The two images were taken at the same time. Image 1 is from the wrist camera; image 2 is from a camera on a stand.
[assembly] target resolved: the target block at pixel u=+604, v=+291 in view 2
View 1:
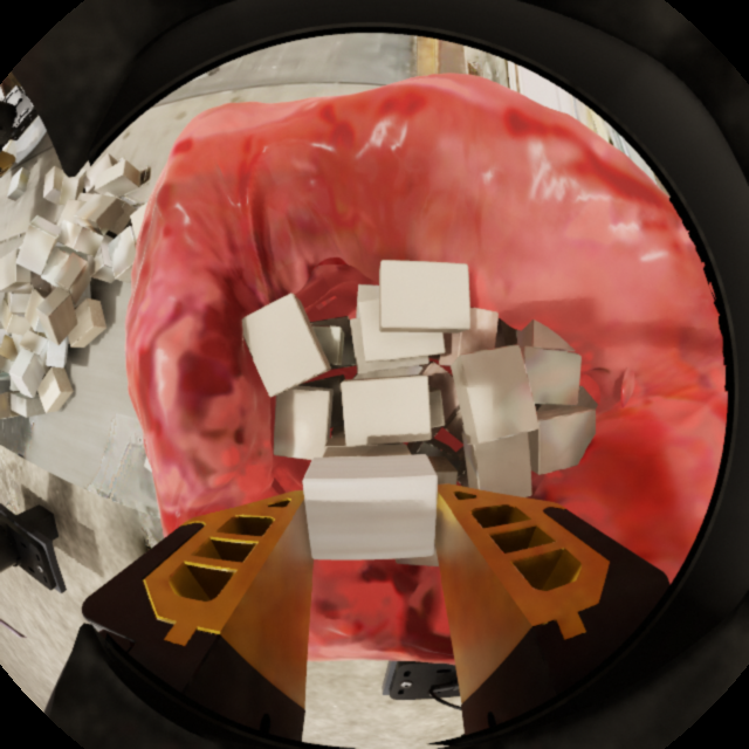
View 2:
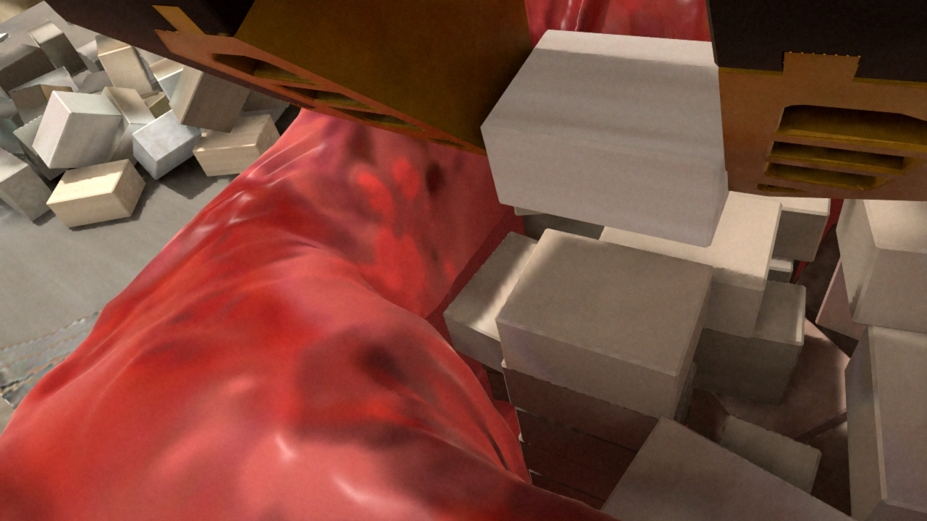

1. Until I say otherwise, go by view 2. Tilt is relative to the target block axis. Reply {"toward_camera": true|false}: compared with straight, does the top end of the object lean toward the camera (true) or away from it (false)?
{"toward_camera": true}
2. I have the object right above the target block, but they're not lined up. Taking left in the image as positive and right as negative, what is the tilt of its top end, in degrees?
2°
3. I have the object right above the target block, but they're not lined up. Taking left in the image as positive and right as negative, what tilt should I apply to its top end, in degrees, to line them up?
-2°
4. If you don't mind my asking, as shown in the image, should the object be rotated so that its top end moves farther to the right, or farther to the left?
Its top end should move 2° farther to the right.
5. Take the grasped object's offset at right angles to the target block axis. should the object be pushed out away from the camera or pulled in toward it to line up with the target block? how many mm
pulled in toward the camera, 7 mm
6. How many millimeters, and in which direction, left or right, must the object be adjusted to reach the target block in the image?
3 mm, left
